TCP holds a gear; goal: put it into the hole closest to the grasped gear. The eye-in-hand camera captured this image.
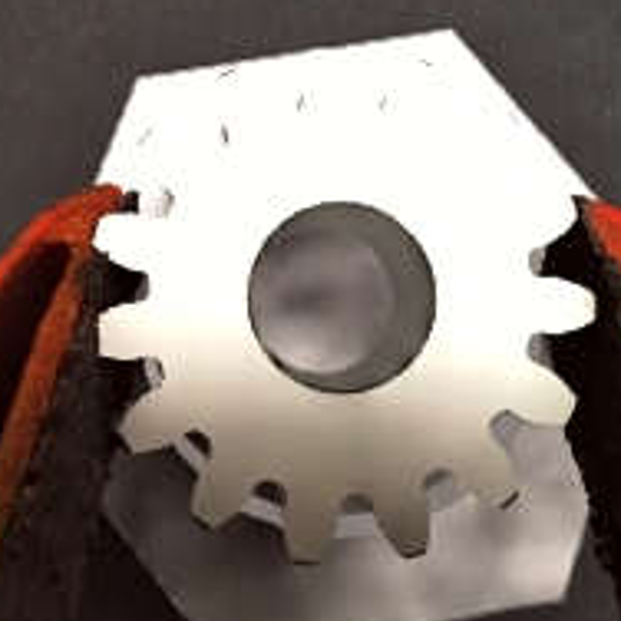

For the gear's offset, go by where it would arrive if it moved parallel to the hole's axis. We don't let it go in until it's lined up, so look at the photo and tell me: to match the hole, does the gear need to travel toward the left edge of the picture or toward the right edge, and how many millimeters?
Toward the right edge, 2.6 mm

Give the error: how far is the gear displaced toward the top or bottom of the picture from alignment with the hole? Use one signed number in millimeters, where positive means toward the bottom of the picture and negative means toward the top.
-3.3 mm

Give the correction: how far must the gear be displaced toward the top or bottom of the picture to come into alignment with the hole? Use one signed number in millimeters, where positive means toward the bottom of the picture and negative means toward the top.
+3.3 mm
